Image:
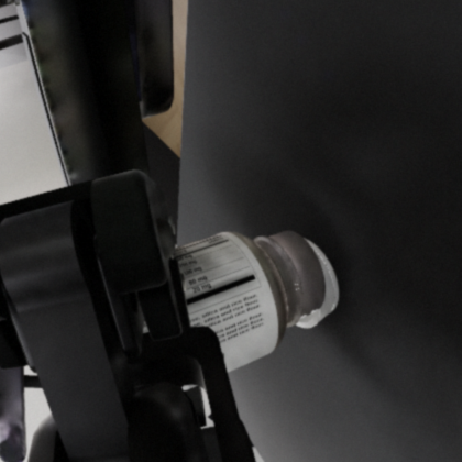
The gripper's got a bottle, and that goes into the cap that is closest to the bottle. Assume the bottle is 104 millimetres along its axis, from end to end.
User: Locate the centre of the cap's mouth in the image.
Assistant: (289, 287)
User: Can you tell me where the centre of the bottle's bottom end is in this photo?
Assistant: (298, 272)
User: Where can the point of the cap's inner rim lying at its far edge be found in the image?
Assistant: (273, 295)
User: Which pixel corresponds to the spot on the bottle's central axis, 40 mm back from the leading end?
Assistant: (211, 306)
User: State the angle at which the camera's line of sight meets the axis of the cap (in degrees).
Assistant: 61.5°
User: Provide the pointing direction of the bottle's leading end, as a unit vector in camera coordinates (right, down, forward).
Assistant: [0.91, -0.31, 0.28]
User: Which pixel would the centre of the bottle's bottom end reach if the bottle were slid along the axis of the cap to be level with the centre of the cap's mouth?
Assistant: (302, 269)
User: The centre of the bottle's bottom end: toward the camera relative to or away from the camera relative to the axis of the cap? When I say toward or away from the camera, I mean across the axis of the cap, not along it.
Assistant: toward
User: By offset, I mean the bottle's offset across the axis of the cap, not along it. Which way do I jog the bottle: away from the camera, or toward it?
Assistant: away
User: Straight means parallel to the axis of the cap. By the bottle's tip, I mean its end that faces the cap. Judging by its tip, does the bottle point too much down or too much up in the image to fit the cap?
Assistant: down
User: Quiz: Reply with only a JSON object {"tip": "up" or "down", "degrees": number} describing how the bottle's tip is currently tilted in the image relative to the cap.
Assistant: {"tip": "down", "degrees": 5.1}
